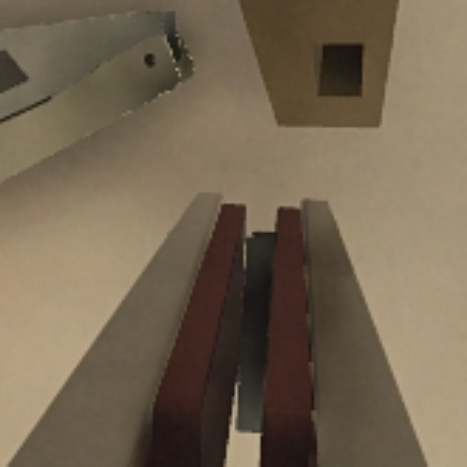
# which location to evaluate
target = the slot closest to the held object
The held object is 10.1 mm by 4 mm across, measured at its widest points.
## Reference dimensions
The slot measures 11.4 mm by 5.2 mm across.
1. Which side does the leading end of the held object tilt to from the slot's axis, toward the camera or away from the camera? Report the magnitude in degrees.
Toward, 16 deg
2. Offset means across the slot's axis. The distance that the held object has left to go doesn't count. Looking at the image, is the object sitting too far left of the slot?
Yes
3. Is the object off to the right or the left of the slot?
It's off to the left.
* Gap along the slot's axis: 16.6 mm
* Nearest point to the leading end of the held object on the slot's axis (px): (324, 222)
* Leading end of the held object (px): (264, 234)
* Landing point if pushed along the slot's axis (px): (275, 105)
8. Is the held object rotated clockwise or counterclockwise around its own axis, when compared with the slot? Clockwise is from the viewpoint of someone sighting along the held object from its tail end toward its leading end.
Clockwise
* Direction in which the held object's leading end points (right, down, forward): [0.06, -0.95, -0.29]
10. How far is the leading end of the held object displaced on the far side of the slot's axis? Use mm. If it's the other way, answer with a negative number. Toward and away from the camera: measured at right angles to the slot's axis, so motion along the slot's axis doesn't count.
9.2
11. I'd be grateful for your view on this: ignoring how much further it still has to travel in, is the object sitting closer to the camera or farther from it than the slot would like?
farther
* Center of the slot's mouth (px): (338, 72)
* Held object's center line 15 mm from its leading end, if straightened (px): (253, 349)
